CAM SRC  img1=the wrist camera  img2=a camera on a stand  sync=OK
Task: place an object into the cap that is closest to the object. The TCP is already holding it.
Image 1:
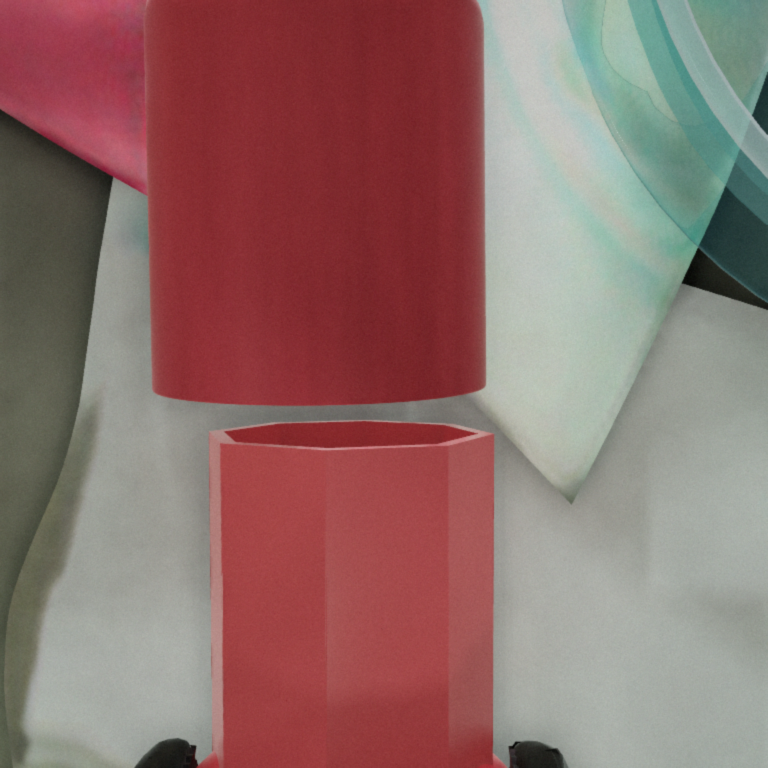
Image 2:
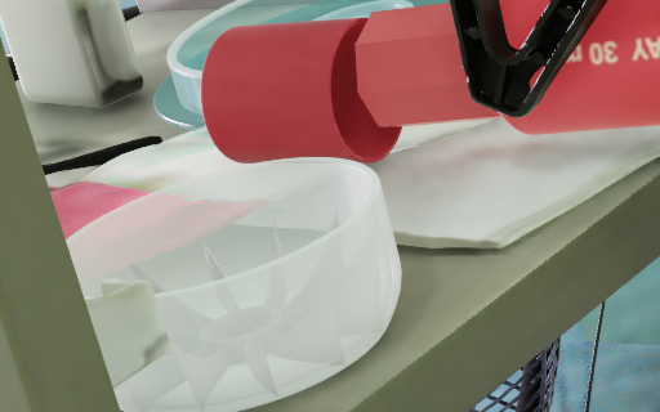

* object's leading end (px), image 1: (349, 432)
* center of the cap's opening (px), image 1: (321, 385)
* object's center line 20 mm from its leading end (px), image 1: (349, 631)
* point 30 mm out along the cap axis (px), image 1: (326, 664)
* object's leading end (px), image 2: (388, 69)
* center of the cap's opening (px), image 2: (368, 90)
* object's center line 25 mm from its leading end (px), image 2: (480, 60)
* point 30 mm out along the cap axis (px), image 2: (481, 86)
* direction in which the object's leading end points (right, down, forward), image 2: [-0.82, 0.05, 0.57]
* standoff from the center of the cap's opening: 4 mm
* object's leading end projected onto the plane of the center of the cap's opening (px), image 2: (372, 70)
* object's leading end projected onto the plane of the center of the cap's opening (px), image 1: (348, 389)
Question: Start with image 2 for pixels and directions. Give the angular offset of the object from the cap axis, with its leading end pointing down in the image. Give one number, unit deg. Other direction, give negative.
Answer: 3
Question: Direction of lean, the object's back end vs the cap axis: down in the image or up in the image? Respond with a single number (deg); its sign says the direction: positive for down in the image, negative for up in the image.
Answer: -3
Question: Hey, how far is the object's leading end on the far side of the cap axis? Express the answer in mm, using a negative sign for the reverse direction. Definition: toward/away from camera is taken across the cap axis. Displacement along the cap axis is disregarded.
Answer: 2
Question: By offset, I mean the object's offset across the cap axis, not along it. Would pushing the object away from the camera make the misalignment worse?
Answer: Yes
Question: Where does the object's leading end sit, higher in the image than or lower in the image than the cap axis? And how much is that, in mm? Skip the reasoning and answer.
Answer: 5 mm higher
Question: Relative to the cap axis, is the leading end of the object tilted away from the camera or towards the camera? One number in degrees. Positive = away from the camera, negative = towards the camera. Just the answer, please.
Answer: 1
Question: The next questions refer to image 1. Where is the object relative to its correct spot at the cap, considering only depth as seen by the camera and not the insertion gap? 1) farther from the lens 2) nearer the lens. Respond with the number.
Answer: 2
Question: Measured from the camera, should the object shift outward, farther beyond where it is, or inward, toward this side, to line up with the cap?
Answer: Outward
